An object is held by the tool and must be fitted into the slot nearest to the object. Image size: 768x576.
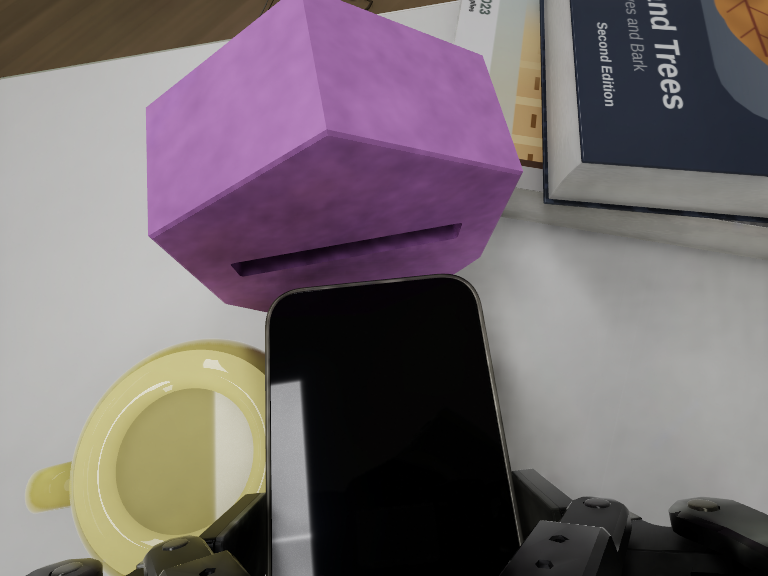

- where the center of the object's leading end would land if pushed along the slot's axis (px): (366, 262)
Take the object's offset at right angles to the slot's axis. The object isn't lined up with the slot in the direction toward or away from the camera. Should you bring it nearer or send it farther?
Nearer
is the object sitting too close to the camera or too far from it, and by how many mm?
too far from the camera, 13.0 mm
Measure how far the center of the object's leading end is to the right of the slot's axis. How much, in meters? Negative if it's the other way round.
0.0050
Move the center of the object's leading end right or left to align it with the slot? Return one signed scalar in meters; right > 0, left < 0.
-0.0050
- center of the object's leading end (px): (370, 284)
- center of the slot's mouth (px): (349, 250)
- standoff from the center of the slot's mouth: 0.0084 m
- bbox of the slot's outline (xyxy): [229, 222, 462, 277]
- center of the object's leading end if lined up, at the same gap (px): (353, 273)
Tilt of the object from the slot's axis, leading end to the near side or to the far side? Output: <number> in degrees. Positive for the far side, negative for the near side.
0
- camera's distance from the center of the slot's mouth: 14.8 cm
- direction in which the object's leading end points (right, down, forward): [-0.10, -0.94, 0.34]
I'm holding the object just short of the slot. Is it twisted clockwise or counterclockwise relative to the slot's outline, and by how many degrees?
Counterclockwise, 2 degrees.
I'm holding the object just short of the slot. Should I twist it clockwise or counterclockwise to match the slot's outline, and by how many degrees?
Clockwise, 2 degrees.
